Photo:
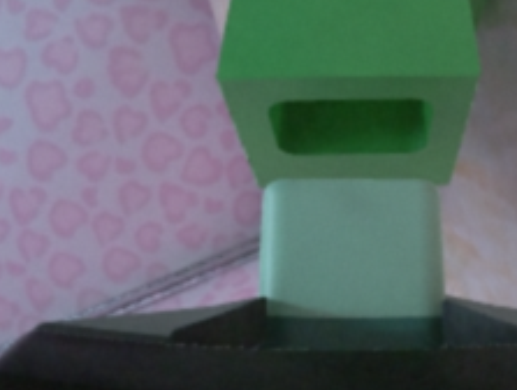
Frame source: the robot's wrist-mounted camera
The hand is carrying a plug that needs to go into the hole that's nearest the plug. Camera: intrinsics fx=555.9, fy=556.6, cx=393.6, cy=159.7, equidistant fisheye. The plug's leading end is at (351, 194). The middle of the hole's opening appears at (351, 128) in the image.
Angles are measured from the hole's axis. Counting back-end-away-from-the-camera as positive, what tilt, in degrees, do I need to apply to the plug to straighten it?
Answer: -6 degrees

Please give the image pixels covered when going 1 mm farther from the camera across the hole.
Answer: 2.0

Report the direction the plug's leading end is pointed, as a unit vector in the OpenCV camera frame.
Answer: [-0.02, -0.92, 0.38]

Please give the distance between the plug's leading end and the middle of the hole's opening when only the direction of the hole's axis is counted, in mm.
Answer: 20 mm

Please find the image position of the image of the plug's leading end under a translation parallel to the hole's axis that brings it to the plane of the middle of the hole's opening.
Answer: (351, 125)
